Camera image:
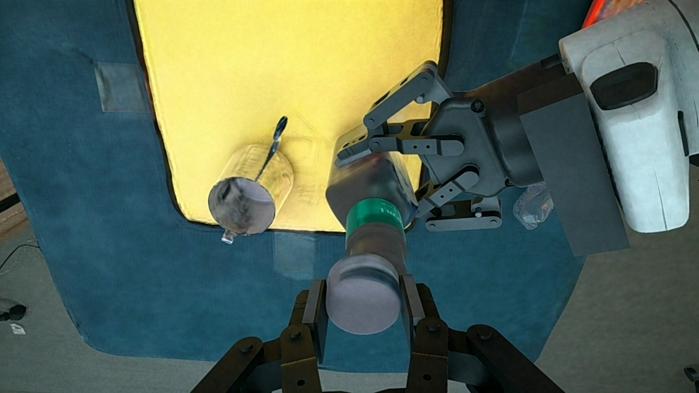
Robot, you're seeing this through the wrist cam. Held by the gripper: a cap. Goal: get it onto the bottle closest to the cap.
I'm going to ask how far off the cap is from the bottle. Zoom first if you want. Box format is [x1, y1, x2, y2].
[280, 190, 450, 360]
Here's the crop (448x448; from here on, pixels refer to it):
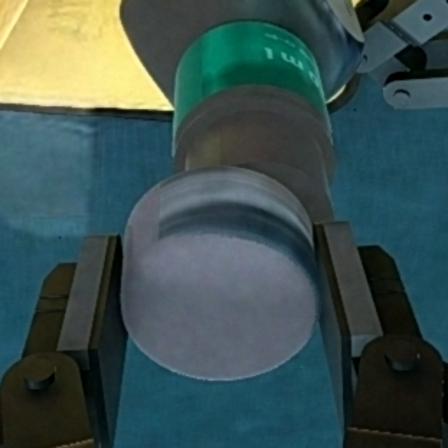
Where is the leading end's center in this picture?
[218, 241]
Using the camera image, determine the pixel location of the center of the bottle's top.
[259, 222]
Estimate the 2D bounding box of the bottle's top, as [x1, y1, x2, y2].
[184, 162, 334, 279]
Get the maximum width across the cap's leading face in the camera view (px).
188
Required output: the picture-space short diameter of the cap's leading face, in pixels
147
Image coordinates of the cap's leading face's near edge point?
[214, 164]
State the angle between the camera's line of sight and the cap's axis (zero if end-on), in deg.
40
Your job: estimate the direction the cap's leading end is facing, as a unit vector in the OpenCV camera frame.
[0.01, -0.45, 0.89]
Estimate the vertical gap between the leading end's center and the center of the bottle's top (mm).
3.3
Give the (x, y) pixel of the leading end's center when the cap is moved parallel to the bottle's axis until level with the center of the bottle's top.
[218, 231]
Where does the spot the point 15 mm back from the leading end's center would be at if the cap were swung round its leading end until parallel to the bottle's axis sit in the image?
[218, 293]
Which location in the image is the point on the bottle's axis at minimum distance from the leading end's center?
[259, 233]
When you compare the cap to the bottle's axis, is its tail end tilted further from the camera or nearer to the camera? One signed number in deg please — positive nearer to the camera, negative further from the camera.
1
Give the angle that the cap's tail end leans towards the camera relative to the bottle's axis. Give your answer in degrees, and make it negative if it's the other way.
1
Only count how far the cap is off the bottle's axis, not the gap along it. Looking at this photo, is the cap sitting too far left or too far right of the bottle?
It's sitting too far left.
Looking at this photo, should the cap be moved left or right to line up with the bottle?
It should be moved right.
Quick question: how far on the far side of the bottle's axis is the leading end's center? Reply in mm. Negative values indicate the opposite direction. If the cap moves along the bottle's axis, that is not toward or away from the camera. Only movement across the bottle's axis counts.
1.9
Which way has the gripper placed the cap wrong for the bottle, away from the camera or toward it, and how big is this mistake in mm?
Away from the camera, 1.9 mm.
